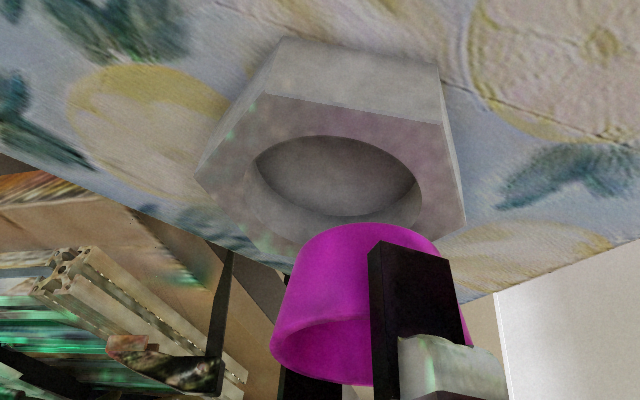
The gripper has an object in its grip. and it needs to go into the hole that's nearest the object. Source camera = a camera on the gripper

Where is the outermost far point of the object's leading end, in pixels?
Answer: (362, 290)
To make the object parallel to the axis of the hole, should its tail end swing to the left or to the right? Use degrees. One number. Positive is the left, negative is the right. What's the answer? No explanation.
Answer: 3.4
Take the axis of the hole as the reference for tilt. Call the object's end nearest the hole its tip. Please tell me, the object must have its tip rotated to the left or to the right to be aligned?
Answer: To the right.
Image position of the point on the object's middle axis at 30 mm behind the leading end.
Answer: (369, 344)
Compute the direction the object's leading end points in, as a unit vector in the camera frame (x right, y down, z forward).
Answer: [0.06, -0.77, 0.64]
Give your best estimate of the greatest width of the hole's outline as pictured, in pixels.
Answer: 180 px
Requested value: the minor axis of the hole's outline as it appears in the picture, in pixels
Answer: 114 px
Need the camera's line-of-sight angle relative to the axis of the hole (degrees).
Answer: 51.3°
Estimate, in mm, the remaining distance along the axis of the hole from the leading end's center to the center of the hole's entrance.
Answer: 9.5 mm
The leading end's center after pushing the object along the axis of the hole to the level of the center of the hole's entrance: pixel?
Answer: (369, 236)
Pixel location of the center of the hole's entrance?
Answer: (330, 202)
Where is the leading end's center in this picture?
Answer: (367, 258)
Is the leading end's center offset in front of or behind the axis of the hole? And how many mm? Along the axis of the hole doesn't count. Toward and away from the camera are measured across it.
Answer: behind, 17.5 mm
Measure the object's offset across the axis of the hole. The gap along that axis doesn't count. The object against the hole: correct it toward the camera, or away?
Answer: toward the camera
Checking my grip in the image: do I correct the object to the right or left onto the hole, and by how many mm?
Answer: Left, 14.4 mm
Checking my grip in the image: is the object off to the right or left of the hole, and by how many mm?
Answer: Right, 14.4 mm
